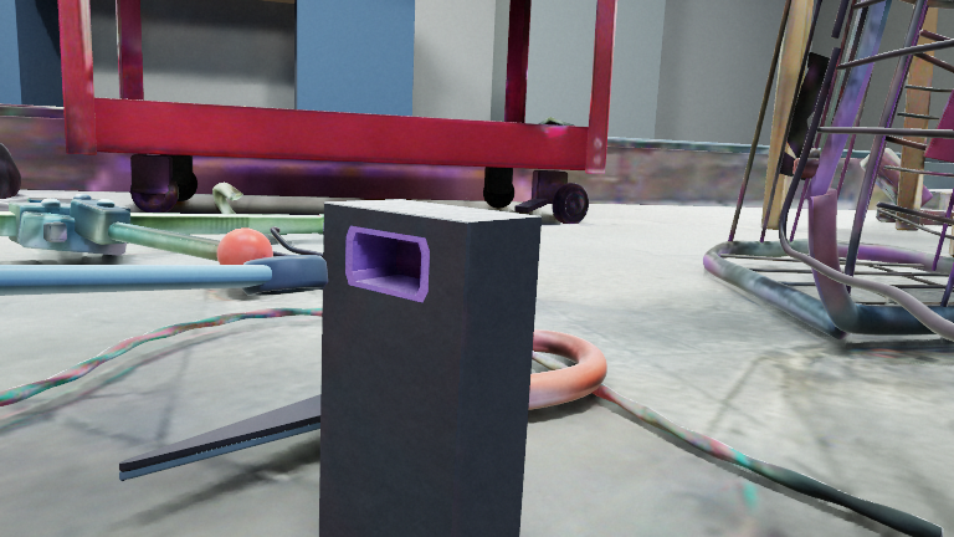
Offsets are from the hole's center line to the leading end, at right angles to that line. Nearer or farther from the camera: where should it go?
nearer

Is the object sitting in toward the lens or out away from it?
out

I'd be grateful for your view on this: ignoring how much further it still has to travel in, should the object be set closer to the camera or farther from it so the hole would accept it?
closer

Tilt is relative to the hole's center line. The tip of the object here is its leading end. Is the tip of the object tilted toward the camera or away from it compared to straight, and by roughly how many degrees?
Away from the camera, 4°

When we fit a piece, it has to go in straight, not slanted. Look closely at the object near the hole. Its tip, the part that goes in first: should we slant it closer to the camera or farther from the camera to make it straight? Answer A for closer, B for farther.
A

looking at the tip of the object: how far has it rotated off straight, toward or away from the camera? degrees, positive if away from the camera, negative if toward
+4°

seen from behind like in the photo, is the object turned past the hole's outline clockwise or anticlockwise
anticlockwise

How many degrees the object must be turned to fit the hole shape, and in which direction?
16° clockwise

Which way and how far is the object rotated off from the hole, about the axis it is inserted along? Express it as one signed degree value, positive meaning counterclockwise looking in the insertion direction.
+16°

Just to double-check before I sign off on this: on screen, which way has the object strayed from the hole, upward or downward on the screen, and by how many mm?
Downward, 0.6 mm

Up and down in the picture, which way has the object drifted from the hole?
Down

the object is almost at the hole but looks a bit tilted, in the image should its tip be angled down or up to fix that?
its tip should be angled up.

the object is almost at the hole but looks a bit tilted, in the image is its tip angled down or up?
its tip is angled down.

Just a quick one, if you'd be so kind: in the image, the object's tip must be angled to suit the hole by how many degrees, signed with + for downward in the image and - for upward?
-5°
